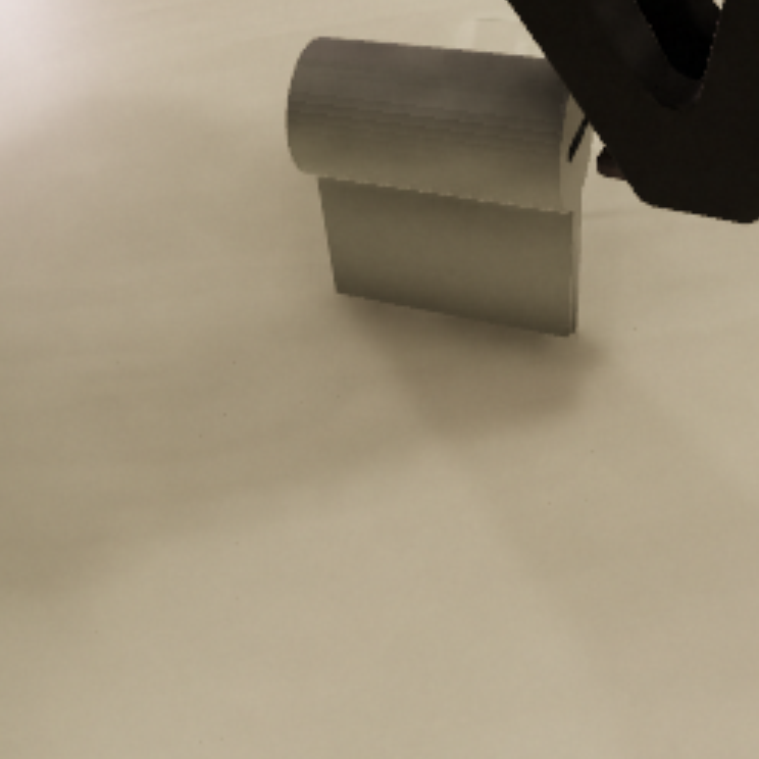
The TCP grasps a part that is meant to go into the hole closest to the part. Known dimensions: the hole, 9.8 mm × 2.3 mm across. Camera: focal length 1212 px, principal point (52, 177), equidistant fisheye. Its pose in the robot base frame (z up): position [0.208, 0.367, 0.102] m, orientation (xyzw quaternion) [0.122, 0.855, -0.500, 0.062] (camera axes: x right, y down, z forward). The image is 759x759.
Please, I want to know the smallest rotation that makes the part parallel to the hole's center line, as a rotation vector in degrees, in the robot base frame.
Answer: [-4, -4, 12]
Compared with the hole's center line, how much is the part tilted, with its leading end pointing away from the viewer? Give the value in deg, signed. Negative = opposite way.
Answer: 13
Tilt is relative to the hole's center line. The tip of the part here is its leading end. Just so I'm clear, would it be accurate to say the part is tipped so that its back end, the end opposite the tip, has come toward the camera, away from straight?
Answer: Yes
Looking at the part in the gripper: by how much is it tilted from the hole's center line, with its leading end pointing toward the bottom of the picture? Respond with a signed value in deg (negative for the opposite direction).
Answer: -2
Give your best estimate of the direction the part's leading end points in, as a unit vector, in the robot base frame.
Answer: [0.55, -0.83, -0.09]
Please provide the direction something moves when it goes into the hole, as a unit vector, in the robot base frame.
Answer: [0.72, -0.70, 0.00]
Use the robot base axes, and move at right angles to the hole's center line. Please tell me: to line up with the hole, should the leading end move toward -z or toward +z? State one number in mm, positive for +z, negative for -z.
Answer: -0.1
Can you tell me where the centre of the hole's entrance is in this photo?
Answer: (578, 137)
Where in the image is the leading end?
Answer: (605, 149)
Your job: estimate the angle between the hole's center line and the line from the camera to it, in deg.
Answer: 78
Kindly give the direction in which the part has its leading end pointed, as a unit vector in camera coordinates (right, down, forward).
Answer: [-0.63, -0.16, 0.76]
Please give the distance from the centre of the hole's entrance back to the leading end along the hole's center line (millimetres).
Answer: 3.7
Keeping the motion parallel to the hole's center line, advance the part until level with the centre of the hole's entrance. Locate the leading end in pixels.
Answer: (574, 144)
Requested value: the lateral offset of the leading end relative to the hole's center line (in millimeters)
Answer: 1.7
